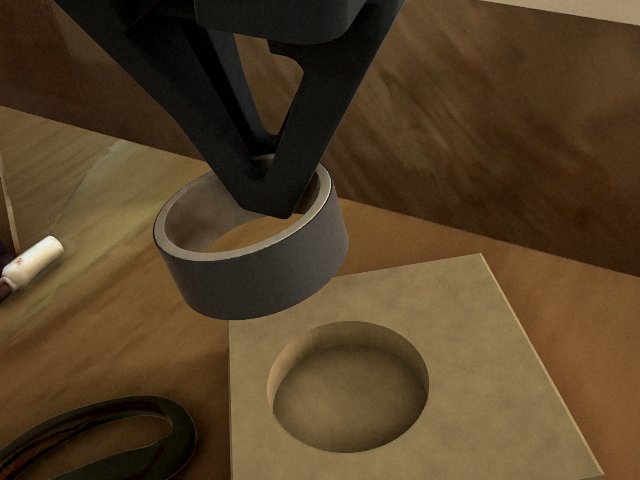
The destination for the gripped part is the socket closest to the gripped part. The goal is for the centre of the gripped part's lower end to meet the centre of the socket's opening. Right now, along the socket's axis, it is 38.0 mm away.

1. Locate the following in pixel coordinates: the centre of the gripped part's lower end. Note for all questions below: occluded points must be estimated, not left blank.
x=263, y=258
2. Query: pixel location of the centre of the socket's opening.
x=347, y=380
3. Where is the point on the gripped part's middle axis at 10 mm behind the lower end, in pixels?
x=251, y=227
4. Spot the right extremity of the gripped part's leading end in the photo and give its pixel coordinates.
x=347, y=235
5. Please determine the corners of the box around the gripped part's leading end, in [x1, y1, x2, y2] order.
[180, 207, 348, 321]
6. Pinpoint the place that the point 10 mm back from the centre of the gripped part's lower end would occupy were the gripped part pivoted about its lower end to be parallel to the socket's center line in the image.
x=257, y=227
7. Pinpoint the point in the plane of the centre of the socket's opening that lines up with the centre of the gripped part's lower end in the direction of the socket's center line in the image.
x=283, y=356
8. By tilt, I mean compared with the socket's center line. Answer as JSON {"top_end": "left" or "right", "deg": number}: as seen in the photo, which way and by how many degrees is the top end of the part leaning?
{"top_end": "left", "deg": 8.0}
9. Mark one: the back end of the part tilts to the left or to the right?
left
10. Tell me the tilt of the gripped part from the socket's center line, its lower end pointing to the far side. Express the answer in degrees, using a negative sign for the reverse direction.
-3.4
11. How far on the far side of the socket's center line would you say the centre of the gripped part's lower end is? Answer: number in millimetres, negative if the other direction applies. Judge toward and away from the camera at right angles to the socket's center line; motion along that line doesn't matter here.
12.3
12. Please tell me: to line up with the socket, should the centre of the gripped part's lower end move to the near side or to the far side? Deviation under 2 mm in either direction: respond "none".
near side
